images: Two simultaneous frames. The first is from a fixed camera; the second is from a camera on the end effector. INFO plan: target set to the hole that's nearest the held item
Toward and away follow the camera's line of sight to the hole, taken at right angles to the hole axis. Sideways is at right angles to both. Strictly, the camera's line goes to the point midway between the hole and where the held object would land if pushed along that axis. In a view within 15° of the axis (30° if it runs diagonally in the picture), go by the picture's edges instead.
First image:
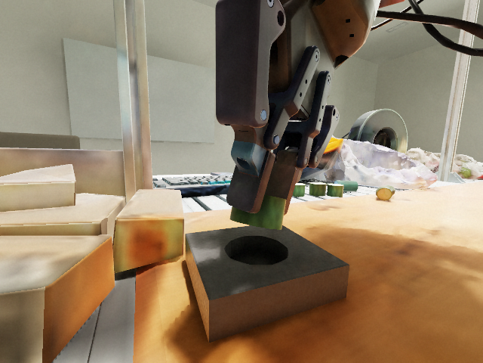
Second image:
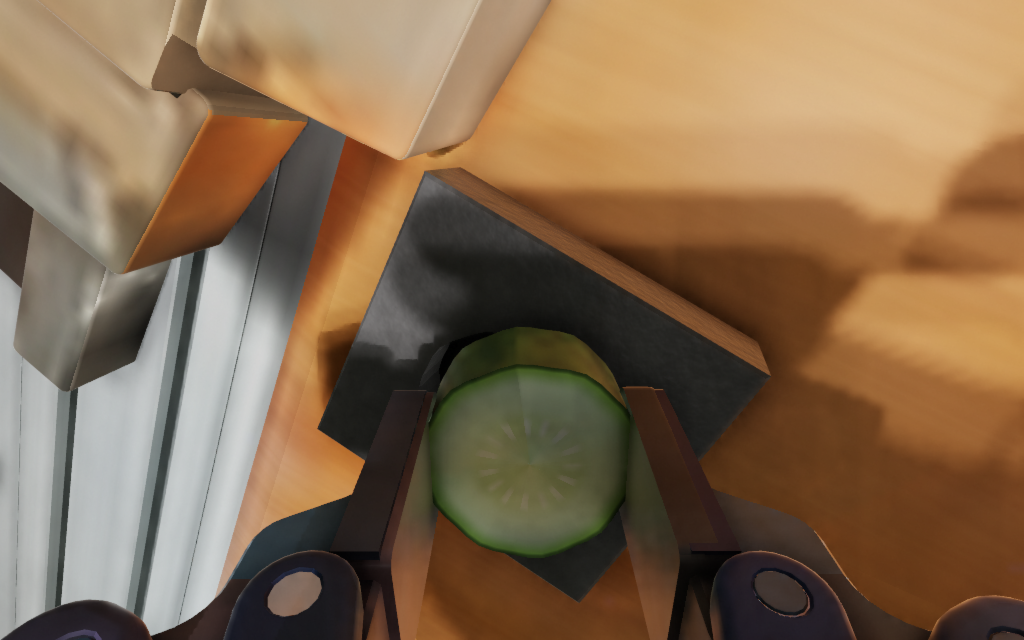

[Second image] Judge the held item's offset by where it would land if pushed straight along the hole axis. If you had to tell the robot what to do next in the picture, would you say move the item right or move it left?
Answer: I'd say move it left.
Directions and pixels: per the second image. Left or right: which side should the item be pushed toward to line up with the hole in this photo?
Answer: left
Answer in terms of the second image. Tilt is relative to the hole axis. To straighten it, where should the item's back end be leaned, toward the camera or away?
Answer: It should be leaned away from the camera.
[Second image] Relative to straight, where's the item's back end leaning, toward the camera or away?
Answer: It's leaning toward the camera.
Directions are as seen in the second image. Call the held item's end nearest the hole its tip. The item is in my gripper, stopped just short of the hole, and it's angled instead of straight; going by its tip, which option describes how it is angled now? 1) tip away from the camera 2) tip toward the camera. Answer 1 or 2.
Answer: 1
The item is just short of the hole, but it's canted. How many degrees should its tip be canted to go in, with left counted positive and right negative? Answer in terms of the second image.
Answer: -13°
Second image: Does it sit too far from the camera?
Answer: No.
